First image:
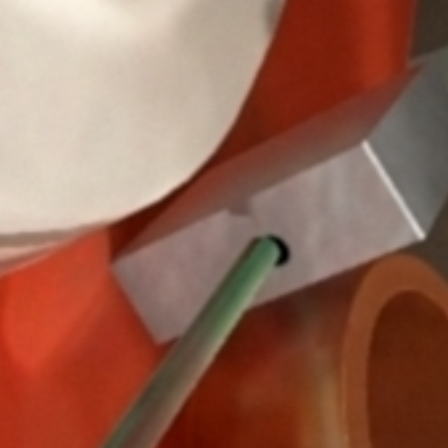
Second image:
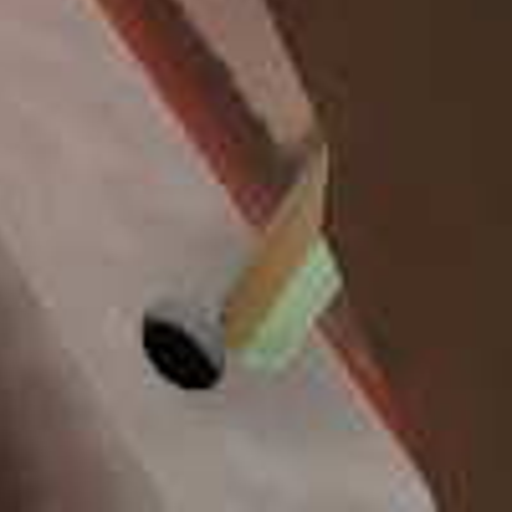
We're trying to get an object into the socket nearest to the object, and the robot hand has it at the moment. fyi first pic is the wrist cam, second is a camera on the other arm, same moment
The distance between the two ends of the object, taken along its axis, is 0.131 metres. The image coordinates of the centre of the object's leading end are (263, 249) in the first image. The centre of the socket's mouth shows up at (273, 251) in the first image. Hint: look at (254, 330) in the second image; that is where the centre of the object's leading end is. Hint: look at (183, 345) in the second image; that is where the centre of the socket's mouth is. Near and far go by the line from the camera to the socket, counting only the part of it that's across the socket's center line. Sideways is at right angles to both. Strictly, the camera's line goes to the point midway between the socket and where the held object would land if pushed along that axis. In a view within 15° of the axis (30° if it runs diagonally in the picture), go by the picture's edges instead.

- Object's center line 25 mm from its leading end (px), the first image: (216, 318)
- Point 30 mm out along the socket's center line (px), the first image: (214, 325)
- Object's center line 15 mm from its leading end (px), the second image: (295, 267)
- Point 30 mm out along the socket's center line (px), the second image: (278, 209)
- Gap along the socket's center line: 7 mm
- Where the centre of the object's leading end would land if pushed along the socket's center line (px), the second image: (232, 361)
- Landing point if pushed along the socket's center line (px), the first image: (276, 233)
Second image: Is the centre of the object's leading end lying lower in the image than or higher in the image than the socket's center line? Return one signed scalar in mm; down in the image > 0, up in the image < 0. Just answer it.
1
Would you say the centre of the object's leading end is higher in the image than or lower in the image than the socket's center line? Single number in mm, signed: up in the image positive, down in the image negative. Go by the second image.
-1
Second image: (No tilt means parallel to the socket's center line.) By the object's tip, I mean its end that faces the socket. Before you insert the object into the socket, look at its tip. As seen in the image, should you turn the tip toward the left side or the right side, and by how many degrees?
The left side, 3.0 degrees
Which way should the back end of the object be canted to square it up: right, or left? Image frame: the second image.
It should be canted right.
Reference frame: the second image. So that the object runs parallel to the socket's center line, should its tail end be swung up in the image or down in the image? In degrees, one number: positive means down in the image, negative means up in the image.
-1.5
